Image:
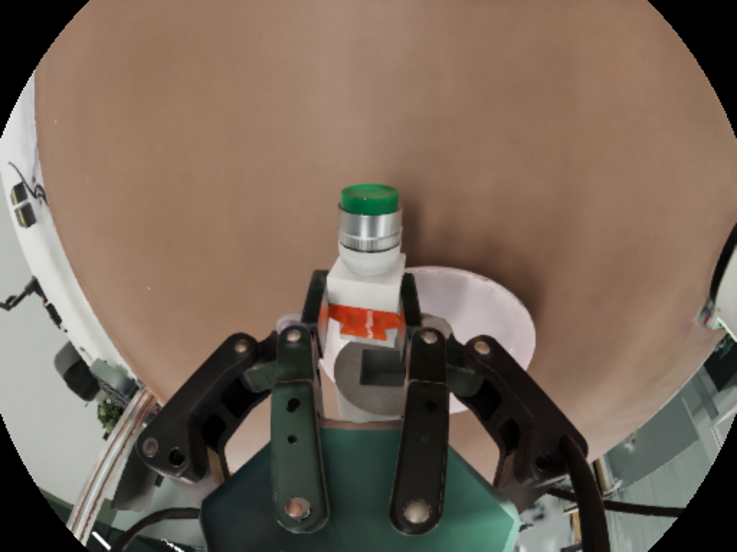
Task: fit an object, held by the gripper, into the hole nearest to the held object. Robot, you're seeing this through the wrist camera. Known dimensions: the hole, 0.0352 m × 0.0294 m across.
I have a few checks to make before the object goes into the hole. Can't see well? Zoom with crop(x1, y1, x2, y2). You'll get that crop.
crop(160, 160, 510, 510)
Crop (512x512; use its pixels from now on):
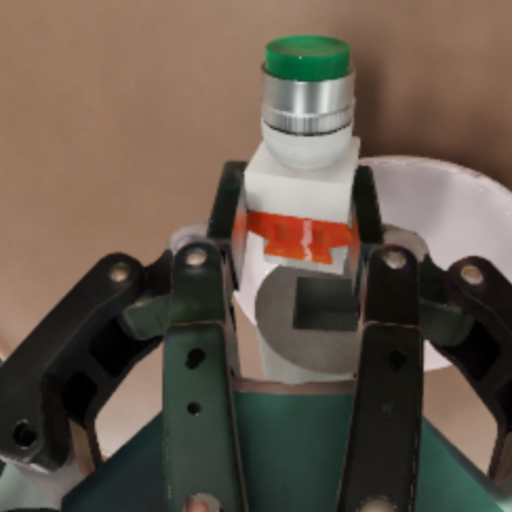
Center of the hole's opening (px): [335, 303]
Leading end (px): [305, 259]
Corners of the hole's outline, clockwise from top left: [297, 276], [373, 279], [377, 332], [291, 328]
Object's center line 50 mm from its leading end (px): [306, 146]
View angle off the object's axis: 43 degrees
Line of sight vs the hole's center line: 38 degrees
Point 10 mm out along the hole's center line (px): [336, 289]
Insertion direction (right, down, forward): [-0.01, 0.84, 0.55]
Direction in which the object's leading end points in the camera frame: [-0.01, 0.83, 0.56]
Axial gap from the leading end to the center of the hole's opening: 28.9 mm
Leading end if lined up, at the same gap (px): [339, 258]
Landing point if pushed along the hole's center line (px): [304, 304]
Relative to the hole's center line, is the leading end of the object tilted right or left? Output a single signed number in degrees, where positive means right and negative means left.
0
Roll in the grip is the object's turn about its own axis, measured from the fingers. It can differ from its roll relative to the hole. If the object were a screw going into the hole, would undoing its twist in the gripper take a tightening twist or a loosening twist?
It would take a loosening twist of 11 degrees.
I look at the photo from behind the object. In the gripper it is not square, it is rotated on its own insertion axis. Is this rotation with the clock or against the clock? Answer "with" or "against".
with
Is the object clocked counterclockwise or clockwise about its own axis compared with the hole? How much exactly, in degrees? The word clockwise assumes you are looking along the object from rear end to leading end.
Clockwise, 8 degrees
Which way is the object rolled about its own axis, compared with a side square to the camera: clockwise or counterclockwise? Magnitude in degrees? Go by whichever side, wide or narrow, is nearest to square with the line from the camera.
Clockwise, 11 degrees
